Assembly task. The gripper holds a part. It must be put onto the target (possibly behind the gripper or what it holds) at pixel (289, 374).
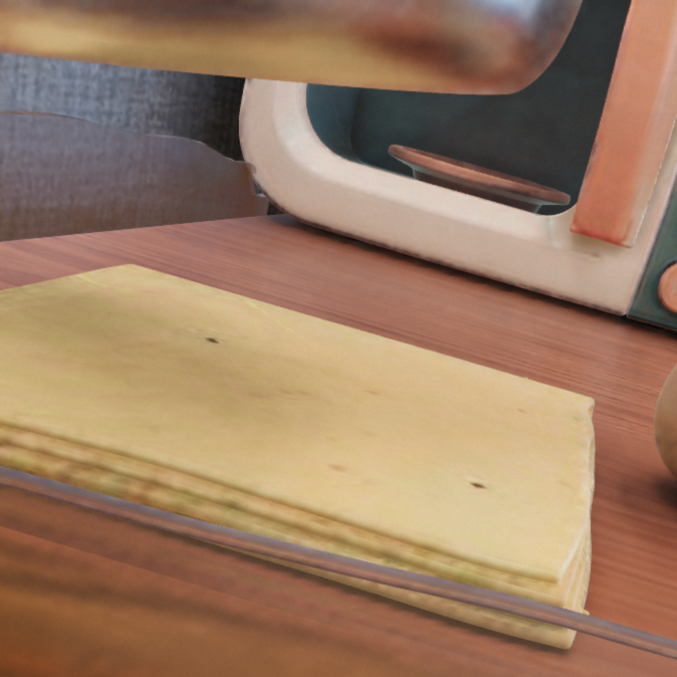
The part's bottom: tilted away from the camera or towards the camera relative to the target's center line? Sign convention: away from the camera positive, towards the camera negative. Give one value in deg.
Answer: +1

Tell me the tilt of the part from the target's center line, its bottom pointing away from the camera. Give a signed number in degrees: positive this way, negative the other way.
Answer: +1

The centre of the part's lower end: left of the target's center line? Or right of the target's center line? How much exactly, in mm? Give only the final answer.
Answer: Left, 15.7 mm

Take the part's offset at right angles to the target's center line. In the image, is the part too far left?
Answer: Yes

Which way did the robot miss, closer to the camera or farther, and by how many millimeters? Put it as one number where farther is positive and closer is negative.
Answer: +3.5 mm

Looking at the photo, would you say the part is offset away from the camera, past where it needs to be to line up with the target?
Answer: Yes

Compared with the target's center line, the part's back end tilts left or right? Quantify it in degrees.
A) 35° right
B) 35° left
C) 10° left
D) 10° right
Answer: C
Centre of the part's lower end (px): (236, 73)
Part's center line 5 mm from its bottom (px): (235, 37)
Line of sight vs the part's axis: 89°
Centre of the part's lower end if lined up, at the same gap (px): (340, 103)
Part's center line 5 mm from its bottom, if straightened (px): (241, 38)
